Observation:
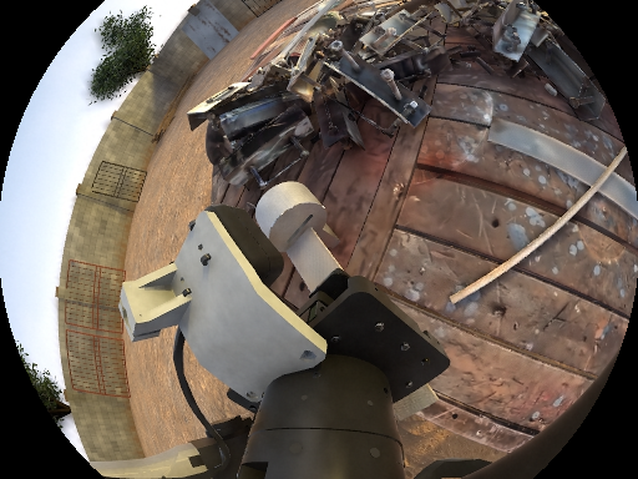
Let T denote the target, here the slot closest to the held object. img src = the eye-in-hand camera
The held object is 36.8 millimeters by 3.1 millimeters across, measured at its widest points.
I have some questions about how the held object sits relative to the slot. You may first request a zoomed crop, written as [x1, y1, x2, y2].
[250, 190, 380, 320]
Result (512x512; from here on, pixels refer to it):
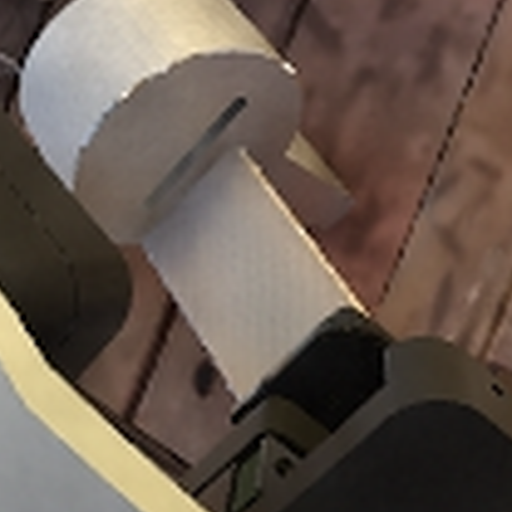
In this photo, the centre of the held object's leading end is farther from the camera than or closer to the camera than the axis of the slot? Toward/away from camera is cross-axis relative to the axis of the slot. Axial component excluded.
farther
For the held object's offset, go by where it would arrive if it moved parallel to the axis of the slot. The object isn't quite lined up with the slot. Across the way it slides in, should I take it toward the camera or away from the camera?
toward
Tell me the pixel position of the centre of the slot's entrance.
[192, 155]
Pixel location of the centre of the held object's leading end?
[188, 194]
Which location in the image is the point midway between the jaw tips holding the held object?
[328, 407]
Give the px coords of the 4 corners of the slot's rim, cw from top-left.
[238, 95], [250, 100], [149, 212], [137, 208]
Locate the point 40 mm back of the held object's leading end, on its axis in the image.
[270, 315]
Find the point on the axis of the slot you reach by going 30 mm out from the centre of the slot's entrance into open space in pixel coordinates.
[254, 242]
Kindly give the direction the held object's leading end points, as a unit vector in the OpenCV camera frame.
[-0.51, -0.69, 0.51]
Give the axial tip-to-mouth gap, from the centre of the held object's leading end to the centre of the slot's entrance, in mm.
1.8 mm
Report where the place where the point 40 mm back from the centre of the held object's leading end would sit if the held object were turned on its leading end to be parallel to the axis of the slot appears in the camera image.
[270, 313]
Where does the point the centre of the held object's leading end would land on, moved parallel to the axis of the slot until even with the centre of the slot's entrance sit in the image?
[185, 190]
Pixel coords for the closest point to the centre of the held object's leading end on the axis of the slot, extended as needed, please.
[196, 160]
